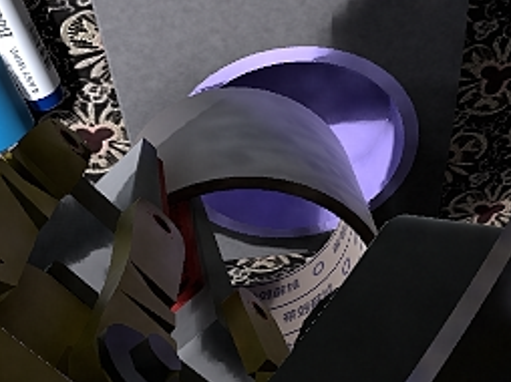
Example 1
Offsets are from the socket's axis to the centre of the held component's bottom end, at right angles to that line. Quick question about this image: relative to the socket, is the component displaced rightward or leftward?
It's displaced leftward.
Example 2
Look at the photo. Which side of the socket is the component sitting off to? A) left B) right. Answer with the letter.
A
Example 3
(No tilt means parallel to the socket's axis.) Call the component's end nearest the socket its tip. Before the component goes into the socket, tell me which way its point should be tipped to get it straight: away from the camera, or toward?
Toward
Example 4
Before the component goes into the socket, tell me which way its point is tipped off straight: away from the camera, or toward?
Away
